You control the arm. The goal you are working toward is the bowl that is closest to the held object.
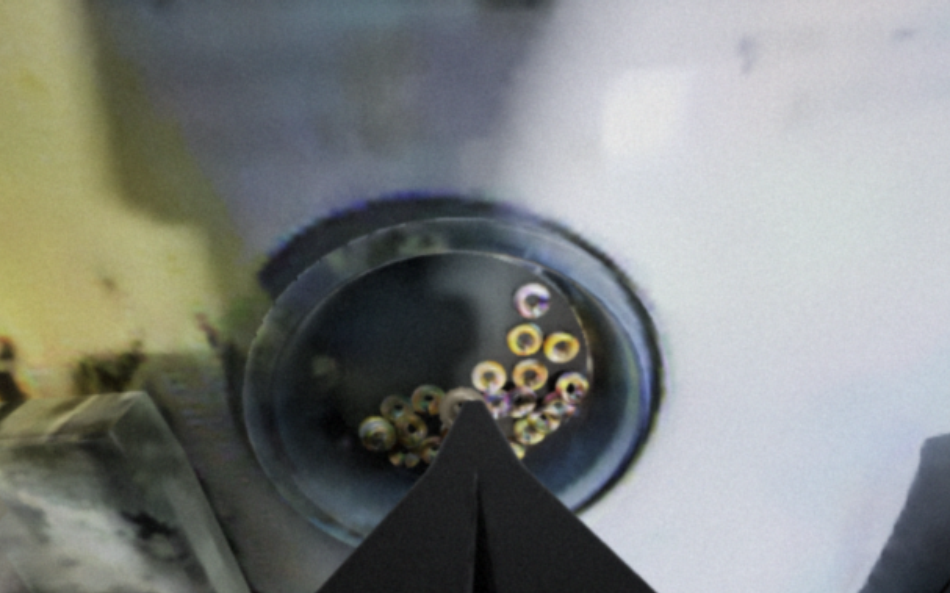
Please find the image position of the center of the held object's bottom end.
[462, 406]

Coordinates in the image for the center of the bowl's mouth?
[459, 426]

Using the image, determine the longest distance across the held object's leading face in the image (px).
48 px

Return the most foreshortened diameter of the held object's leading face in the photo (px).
42 px

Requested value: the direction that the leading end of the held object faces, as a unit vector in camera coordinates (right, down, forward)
[-0.02, -0.32, 0.95]

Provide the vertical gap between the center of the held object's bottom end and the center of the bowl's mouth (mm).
15.1 mm

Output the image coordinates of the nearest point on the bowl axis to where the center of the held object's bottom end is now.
[460, 465]

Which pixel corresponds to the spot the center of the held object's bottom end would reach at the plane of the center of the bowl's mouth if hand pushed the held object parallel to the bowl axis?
[461, 371]

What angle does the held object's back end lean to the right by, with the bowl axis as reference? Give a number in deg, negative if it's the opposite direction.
-0.6

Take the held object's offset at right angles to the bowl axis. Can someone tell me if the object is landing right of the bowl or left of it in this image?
It's landing right of it.

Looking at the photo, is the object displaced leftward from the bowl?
No

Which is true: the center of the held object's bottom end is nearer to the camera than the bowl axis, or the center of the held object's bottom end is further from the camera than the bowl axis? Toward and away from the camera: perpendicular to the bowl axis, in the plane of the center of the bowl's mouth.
Nearer

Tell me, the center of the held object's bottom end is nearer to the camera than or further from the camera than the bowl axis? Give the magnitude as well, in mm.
Nearer, 18.4 mm
